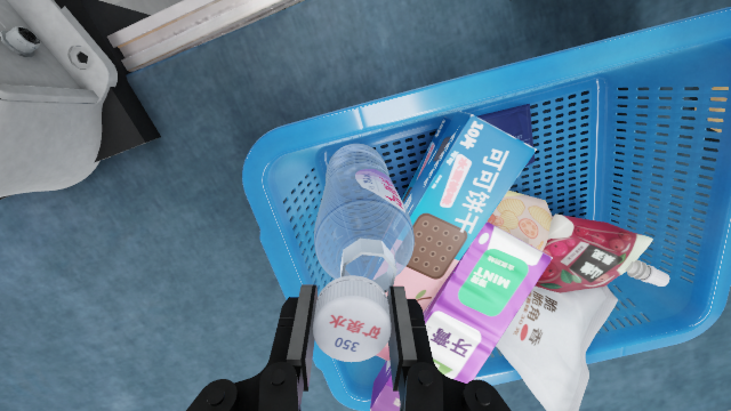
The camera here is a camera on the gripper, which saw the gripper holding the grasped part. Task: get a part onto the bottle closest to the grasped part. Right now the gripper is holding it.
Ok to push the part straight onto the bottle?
Not yet. Tilt the part's rear end 4 degrees further from the camera, pivoting on its leading end. Move the part 8.3 mm to the right and 9.9 mm nearer to the camera. Then slide it straight on.
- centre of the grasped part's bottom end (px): (352, 306)
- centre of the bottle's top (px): (368, 276)
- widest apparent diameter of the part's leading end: 72 px
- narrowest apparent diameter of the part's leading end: 61 px
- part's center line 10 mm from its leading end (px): (352, 321)
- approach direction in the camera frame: [-0.05, -0.38, 0.92]
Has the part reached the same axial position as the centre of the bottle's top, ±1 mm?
no
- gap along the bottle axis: 8.7 mm
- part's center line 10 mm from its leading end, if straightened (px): (352, 322)
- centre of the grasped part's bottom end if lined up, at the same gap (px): (369, 287)
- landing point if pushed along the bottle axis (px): (352, 294)
